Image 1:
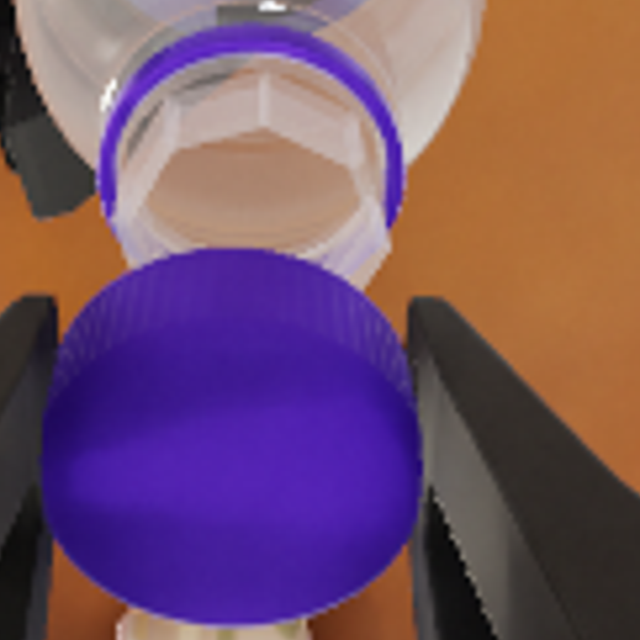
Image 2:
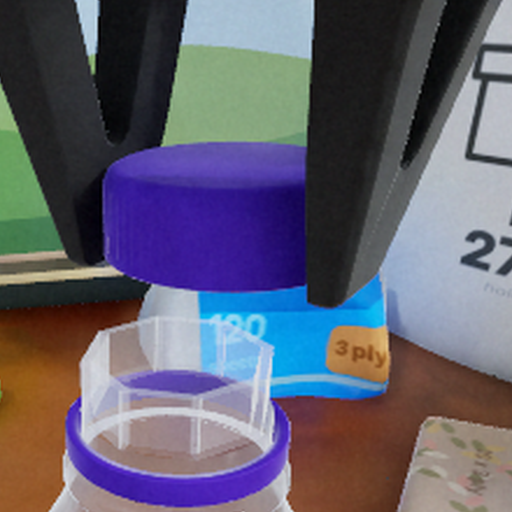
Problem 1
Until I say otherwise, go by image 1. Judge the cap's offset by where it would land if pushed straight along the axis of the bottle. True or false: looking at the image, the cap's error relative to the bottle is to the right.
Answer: False
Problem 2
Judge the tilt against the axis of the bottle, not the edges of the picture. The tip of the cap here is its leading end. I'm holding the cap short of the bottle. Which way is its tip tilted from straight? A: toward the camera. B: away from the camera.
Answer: A
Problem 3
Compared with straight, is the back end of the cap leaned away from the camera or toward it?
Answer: Away from the camera
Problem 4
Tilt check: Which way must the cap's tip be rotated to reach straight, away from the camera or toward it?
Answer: The tip must be rotated 3° away from the camera.
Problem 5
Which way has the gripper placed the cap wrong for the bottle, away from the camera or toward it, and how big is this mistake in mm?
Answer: Away from the camera, 8.0 mm.
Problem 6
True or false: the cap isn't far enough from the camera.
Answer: False
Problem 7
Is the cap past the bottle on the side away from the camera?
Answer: Yes
